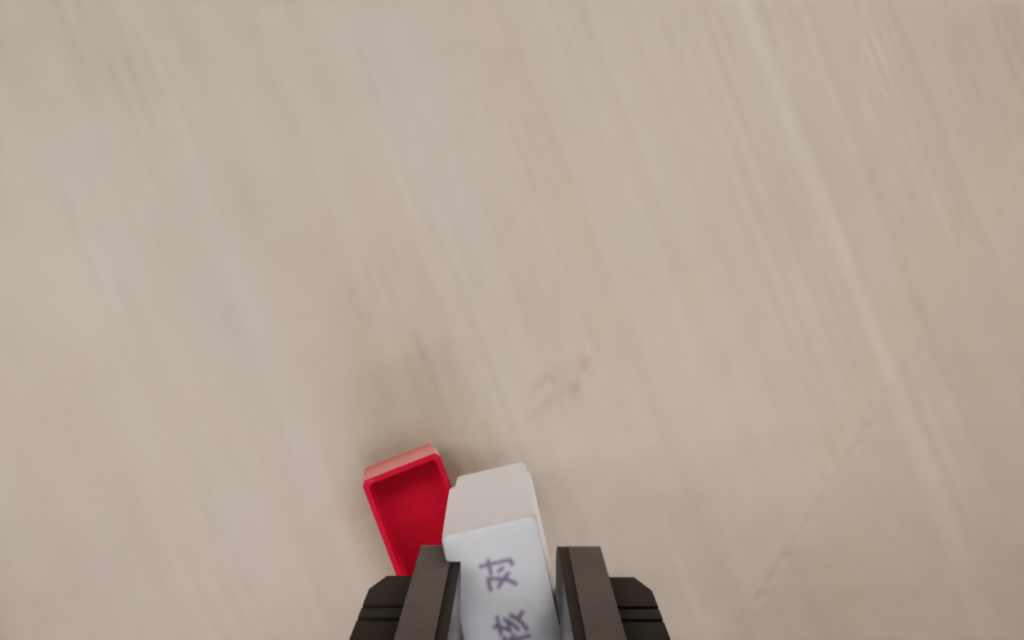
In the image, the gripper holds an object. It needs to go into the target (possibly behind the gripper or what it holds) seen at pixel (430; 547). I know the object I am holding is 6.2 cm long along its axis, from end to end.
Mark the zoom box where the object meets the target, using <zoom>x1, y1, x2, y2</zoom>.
<zoom>280, 190, 730, 640</zoom>
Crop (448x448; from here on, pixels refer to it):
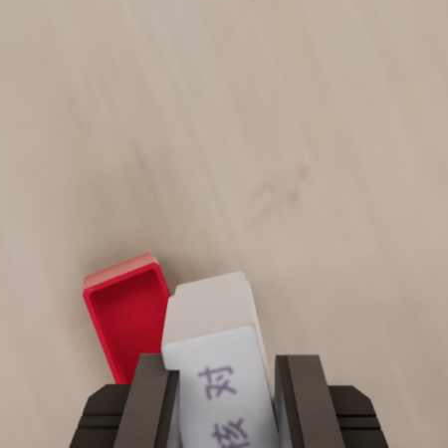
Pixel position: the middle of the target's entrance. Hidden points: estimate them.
(149, 356)
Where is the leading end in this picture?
(227, 356)
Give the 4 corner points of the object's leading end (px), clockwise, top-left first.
(175, 285), (243, 270), (279, 428), (210, 444)
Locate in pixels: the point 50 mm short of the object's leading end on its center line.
(230, 421)
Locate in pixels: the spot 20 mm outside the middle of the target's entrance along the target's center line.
(155, 377)
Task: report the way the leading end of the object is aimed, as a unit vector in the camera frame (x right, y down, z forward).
[-0.01, 0.03, 1.00]
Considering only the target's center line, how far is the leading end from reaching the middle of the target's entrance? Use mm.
Hard to tell from nearly end-on: about 0 to 19 mm. A side view would help.
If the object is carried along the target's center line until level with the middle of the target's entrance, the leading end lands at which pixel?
(224, 353)
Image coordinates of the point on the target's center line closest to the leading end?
(150, 360)
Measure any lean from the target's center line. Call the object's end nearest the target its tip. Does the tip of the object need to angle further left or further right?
Further left
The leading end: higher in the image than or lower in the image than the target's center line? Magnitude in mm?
Higher, 0.2 mm
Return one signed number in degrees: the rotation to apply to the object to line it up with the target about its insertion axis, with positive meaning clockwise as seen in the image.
-8
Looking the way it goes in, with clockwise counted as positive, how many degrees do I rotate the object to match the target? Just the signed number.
-8
